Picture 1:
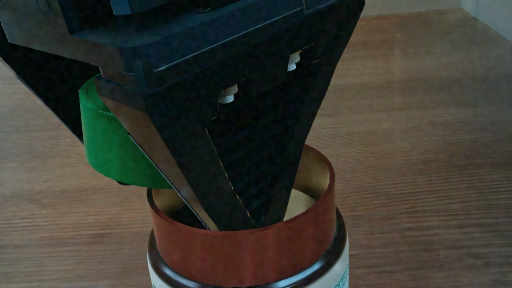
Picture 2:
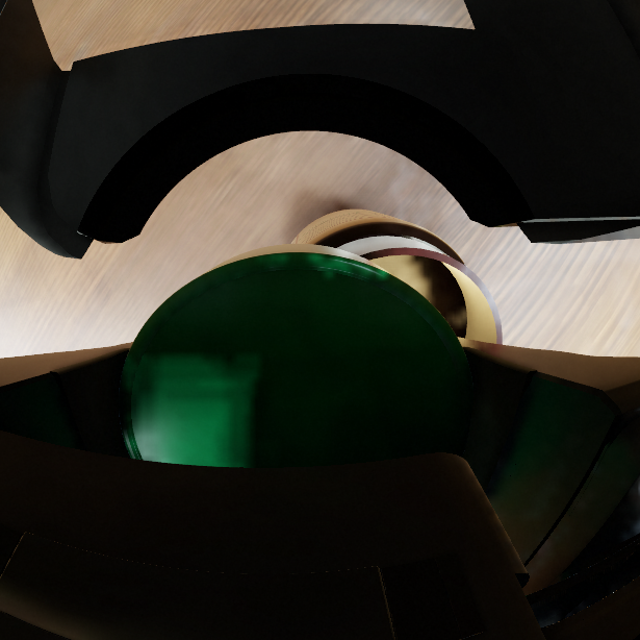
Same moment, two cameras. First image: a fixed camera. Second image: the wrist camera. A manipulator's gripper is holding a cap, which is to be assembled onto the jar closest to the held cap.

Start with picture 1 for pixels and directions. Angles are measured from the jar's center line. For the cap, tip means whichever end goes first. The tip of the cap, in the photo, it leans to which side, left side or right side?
left
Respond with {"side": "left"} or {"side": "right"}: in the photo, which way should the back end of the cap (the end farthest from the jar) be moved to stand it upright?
{"side": "left"}
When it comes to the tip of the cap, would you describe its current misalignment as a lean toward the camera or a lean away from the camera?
Toward
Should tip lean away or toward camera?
away
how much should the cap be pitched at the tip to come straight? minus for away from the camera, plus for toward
-3.1°
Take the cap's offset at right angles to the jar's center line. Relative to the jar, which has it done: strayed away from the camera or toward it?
away
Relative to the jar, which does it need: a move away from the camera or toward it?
toward
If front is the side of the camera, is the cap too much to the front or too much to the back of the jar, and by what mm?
Too much to the back, 17.9 mm.
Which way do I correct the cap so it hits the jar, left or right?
right
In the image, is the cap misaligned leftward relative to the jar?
Yes
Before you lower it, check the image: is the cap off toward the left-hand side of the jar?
Yes
